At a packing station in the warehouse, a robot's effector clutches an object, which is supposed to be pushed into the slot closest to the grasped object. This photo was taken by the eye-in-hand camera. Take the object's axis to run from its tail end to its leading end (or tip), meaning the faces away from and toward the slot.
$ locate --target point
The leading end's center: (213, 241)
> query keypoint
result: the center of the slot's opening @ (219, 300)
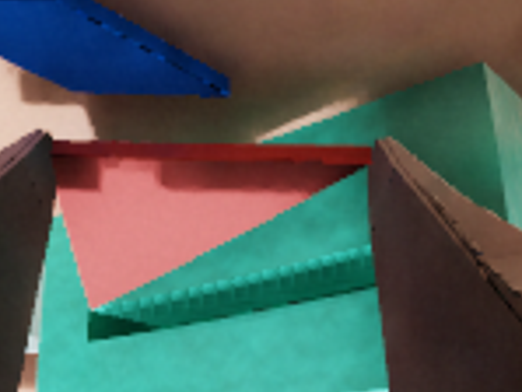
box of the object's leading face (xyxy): [93, 147, 372, 310]
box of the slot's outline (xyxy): [87, 238, 400, 342]
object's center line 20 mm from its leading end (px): (141, 201)
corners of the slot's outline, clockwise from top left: (88, 309), (396, 238), (400, 282), (87, 342)
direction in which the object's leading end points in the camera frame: [0.71, 0.49, 0.51]
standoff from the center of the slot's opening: 8.0 mm
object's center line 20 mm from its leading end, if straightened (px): (145, 216)
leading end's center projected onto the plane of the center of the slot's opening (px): (237, 249)
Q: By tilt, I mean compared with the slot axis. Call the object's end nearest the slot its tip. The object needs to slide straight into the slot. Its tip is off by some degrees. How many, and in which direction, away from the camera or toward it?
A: 10 degrees, toward the camera.
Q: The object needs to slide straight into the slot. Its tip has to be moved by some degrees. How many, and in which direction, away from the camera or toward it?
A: 10 degrees, away from the camera.
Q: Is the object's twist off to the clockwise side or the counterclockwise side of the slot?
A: counterclockwise
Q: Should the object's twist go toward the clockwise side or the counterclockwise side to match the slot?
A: clockwise
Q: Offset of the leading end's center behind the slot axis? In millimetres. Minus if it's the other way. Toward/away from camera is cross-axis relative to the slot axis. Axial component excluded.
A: -0.7
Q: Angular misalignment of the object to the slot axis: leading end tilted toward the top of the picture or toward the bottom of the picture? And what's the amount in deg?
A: 8 degrees down
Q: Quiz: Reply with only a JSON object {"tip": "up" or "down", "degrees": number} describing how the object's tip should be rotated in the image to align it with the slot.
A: {"tip": "up", "degrees": 8}
